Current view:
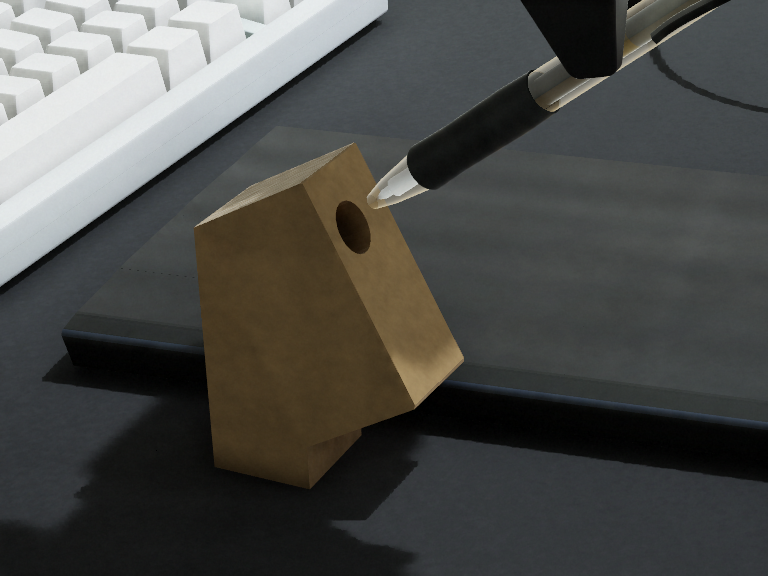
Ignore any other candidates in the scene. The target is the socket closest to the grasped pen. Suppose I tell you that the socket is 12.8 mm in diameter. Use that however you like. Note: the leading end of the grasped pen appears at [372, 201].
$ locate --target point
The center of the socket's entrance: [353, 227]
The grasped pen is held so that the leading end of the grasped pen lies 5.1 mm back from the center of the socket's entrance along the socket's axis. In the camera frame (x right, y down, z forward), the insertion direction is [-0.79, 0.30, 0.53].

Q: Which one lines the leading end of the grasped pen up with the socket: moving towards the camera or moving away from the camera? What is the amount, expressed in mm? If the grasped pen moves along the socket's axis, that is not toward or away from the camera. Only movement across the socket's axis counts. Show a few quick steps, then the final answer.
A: Leading end at [372, 201], socket at [353, 227]
Gap along the axis ≈ 5.1 mm
Pushed straight in, it lands at [354, 209]
Its miss has a component of 8.1 px away from the camera
Scale that way ≈ 2.33 px/mm
Offset = 8.1 / 2.33 = 3.5 mm
Final answer: Towards, 3.5 mm
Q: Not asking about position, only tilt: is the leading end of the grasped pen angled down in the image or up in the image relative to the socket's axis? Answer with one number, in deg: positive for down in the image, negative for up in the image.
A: 9
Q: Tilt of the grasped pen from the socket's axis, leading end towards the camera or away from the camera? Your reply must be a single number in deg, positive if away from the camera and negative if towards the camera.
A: 5
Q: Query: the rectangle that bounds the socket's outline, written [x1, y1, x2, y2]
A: [335, 200, 370, 254]
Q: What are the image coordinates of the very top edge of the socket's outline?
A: [342, 200]
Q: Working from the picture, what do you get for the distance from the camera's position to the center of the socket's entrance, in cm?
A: 68.7 cm
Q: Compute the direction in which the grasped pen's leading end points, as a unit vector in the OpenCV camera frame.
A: [-0.68, 0.42, 0.60]
